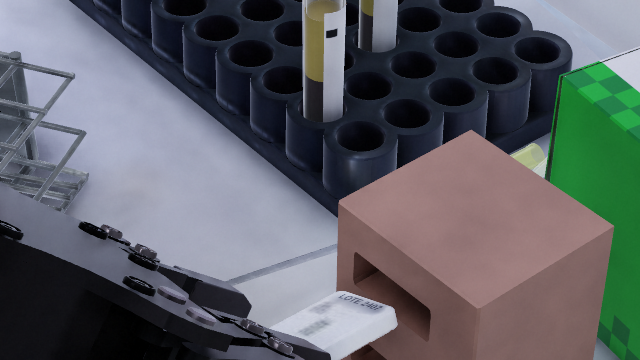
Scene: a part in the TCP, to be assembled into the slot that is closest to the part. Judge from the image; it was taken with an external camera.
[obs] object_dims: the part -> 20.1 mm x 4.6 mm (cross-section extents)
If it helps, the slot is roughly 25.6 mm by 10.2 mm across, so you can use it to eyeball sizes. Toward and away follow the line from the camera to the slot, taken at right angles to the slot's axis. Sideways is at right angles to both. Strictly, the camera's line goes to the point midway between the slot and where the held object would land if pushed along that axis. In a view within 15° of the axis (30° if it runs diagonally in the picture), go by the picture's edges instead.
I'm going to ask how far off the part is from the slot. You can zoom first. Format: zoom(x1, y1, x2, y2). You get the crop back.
zoom(270, 160, 470, 360)
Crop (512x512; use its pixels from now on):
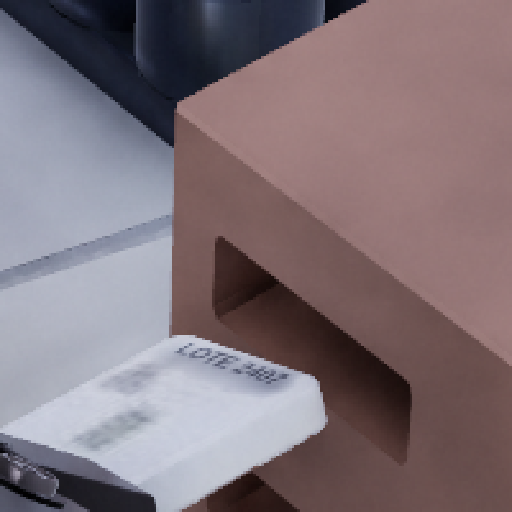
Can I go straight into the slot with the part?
No. Roll the part 22° clockwise, as seen from its back end. Then slide it straight in.
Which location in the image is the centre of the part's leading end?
(256, 376)
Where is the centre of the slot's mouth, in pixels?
(309, 349)
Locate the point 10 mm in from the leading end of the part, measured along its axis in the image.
(170, 424)
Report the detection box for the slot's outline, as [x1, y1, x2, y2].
[212, 231, 412, 470]
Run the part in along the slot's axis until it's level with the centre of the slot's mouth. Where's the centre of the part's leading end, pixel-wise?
(306, 347)
